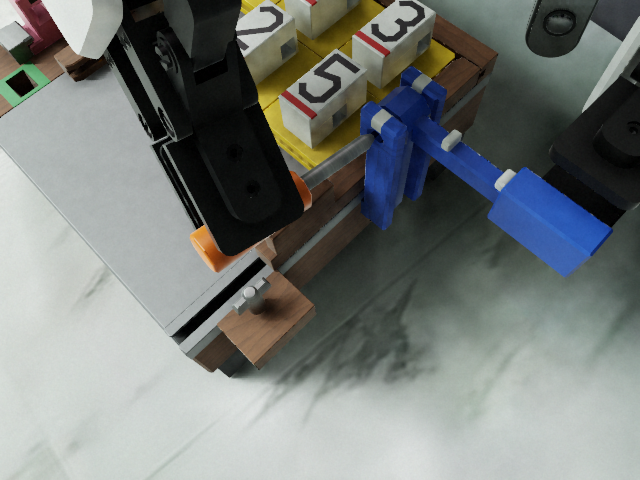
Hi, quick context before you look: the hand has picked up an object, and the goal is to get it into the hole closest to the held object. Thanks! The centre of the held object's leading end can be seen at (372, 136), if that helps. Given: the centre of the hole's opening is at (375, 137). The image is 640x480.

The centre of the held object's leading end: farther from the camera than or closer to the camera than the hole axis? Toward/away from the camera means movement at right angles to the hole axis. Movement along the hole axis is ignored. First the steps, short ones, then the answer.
Leading end at (372, 136), hole at (375, 137)
Gap along the axis ≈ 2.1 mm
Pushed straight in, it lands at (376, 133)
Its miss has a component of 3.5 px closer to the camera
Scale that way ≈ 1.18 px/mm
Offset = 3.5 / 1.18 = 3.0 mm
Final answer: Closer
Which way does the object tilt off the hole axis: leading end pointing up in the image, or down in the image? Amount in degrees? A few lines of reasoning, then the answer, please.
Leading end at (372, 136)
50 mm back along its center line: (267, 209)
If it were straight, that would be at (276, 222)
The difference has a component of 15.2 px up in the image
At about 2.82 px/mm, that's 15.2 / 2.82 = 5.4 mm
Its tail end leans asin(5.4 / 50) = 6° that way, so its leading end points down in the image
Final answer: 6° down
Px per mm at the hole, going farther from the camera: 1.2
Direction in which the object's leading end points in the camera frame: [0.77, -0.57, 0.29]
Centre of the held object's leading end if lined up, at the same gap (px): (371, 141)
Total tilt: 6°
